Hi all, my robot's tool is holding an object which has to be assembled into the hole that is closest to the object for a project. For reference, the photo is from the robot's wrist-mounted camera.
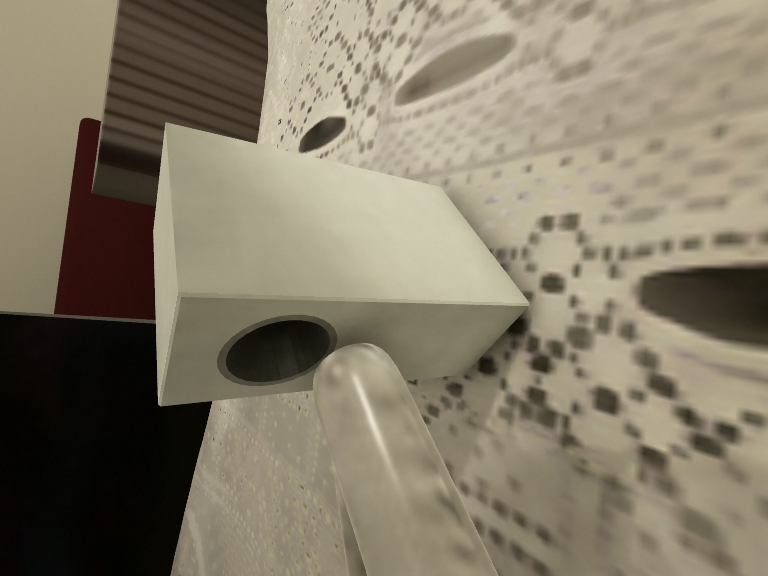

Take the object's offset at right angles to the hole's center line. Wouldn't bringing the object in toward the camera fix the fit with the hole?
Yes

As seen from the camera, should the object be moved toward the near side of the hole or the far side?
near

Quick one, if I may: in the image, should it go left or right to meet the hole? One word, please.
left

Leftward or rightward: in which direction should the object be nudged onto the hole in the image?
Leftward
